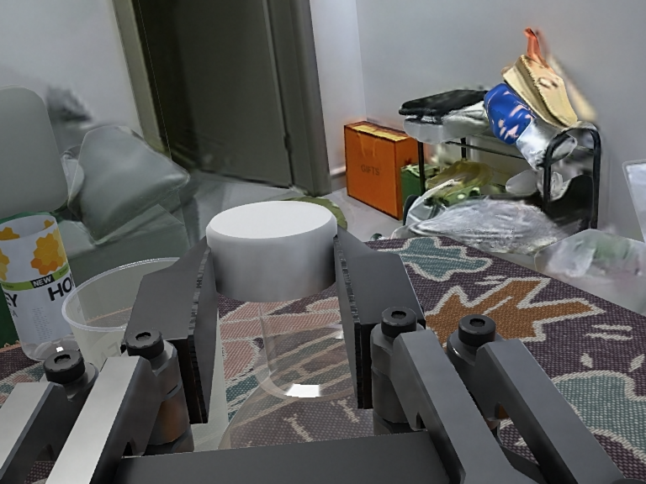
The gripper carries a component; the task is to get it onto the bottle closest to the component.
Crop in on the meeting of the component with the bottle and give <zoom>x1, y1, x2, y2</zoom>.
<zoom>90, 104, 470, 484</zoom>
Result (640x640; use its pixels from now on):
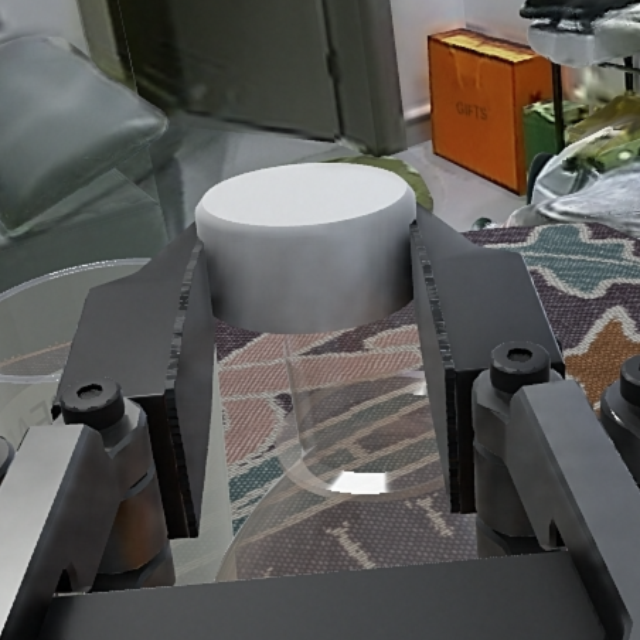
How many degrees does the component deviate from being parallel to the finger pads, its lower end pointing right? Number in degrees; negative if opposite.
-1
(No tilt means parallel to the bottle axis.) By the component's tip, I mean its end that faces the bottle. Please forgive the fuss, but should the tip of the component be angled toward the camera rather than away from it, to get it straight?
No
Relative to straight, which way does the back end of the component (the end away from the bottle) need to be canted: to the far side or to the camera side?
Camera side
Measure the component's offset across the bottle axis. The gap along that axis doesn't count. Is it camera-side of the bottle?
Yes.
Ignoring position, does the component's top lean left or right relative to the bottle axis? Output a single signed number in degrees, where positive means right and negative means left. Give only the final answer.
4
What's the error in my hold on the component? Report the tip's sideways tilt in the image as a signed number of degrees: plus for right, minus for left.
-4°
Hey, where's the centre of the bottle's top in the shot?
[385, 421]
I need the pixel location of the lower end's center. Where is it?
[312, 289]
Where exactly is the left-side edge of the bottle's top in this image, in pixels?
[275, 439]
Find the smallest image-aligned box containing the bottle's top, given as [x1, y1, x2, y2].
[275, 365, 496, 488]
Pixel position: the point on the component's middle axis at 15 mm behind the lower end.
[305, 194]
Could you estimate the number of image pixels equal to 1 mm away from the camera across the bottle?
3.2
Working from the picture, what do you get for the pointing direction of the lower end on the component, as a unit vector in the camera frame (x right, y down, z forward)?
[0.05, 0.94, 0.34]
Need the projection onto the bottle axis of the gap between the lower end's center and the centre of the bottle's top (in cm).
2.87 cm
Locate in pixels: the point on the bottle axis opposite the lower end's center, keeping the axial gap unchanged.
[364, 265]
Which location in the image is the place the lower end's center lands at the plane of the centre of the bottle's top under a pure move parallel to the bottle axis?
[337, 448]
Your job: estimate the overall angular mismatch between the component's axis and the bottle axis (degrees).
5 deg
